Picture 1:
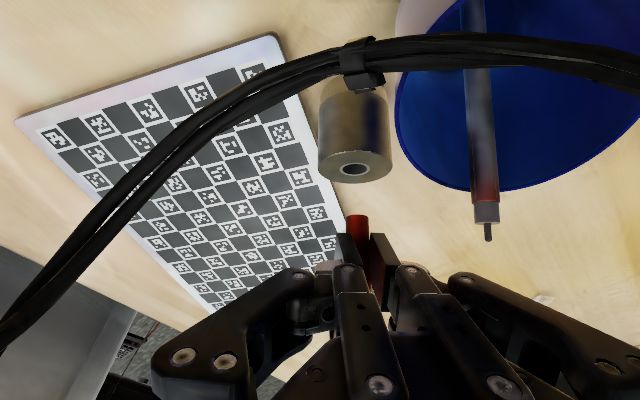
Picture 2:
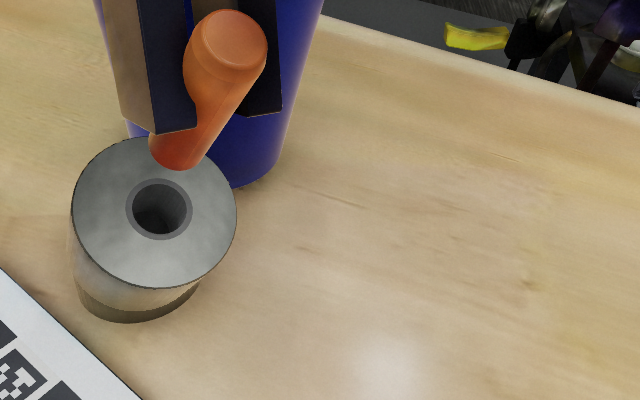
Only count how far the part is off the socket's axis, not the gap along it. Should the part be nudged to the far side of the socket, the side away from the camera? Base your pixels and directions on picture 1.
Yes
